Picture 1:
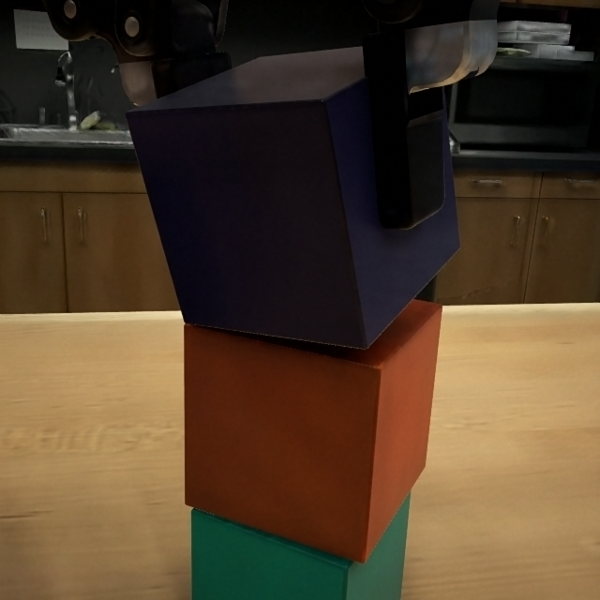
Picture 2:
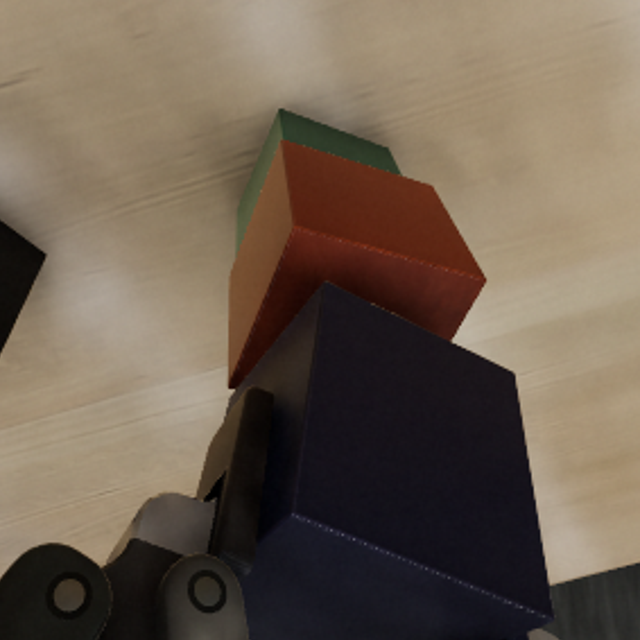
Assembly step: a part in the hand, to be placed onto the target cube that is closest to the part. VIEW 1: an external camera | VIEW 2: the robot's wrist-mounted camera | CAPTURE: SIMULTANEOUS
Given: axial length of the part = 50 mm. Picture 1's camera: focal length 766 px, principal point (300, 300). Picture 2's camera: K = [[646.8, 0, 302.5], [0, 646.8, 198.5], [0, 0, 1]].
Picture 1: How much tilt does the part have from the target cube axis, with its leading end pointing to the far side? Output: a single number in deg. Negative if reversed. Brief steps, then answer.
If it were straight, the part would be seen about 73° from end-on
It's seen about 65° from end-on
Its rear end leans 73 - 65 = 8° to the near side, so its leading end points to the far side
Final answer: 8
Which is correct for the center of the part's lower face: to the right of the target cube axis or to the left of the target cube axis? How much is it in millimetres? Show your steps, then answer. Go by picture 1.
Leading end at (325, 285), target cube at (320, 312)
Gap along the axis ≈ 9.4 mm
Pushed straight on, it lands at (323, 322)
Its miss has a component of 3.2 px right
Scale that way ≈ 4.04 px/mm
Offset = 3.2 / 4.04 = 0.8 mm
Final answer: Right, 0.8 mm
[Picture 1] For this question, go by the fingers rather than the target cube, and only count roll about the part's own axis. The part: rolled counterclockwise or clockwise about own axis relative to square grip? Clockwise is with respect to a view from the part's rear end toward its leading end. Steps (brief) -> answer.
Across its leading end, its midline runs from (245, 277) to (419, 294)
Square in the fingers, that would run from (243, 278) to (420, 293)
So it's rolled about 2° clockwise
Final answer: Clockwise
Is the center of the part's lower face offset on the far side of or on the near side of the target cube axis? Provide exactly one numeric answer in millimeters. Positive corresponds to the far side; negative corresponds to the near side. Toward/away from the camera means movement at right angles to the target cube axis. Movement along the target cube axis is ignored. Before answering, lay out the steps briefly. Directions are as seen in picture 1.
Picture 1: leading end at (325, 285), target cube at (320, 312)
Picture 2: leading end at (363, 384), target cube at (354, 336)
Let g be the gap along the axis, d the offset away from picture 1's camera, and s the offset to the right in picture 1
s ≈ 0.8 mm
In picture 1 it looks 6.6 mm out along the axis: 0.94 g + 0.33 d = 6.6
In picture 2 it looks 11.4 mm out along the axis: 0.66 g - 0.74 d + 0.14 s = 11.4
Solving: g = 9.4 mm, d = -6.8 mm
Final answer: -6.8
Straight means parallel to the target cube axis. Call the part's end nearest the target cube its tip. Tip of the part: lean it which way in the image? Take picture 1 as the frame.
Left
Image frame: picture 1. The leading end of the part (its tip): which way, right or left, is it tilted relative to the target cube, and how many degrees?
Right, 13°
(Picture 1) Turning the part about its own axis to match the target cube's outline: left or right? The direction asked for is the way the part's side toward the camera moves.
Right
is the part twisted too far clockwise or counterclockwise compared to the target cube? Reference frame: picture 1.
clockwise
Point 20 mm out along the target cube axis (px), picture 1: (325, 235)
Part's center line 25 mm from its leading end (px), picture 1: (306, 186)
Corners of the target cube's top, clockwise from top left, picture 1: (180, 323), (277, 273), (445, 303), (381, 368)
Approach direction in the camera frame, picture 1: [-0.05, 0.95, 0.31]
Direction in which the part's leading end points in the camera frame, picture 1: [0.19, 0.88, 0.43]
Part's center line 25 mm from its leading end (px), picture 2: (356, 483)
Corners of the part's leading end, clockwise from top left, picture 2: (324, 278), (516, 371), (393, 467), (229, 396)
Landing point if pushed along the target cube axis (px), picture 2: (357, 357)
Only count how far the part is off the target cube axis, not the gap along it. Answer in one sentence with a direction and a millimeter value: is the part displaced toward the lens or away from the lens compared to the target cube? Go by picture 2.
It is displaced 6.9 mm away from the lens.
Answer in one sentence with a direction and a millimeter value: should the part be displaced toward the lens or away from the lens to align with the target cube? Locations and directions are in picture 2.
It should be displaced 6.9 mm toward the lens.
